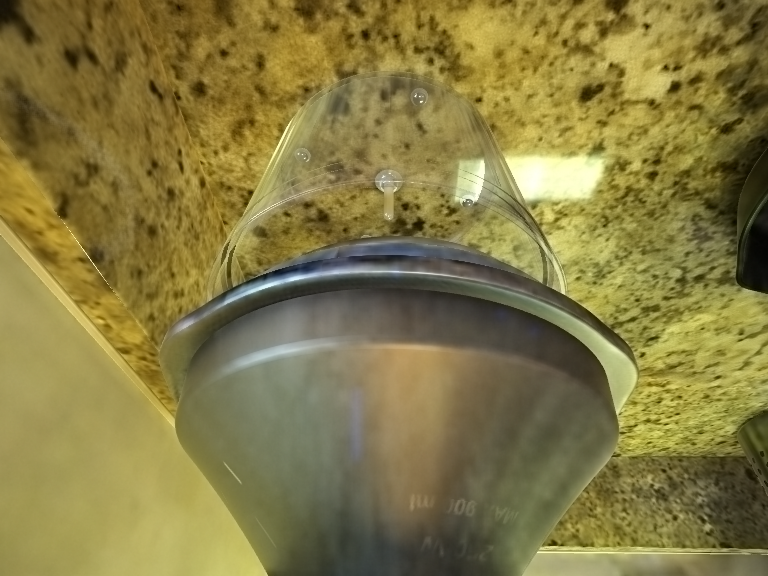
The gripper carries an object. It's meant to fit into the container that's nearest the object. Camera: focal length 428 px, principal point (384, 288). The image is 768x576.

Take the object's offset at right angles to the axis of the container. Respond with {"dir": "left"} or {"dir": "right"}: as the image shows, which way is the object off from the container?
{"dir": "right"}
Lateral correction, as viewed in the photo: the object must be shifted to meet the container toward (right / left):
Left
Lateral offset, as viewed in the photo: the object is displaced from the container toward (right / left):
Right
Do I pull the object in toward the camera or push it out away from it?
Push it out away from the camera, 6.2 mm.
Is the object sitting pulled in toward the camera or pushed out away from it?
Pulled in toward the camera, 6.2 mm.
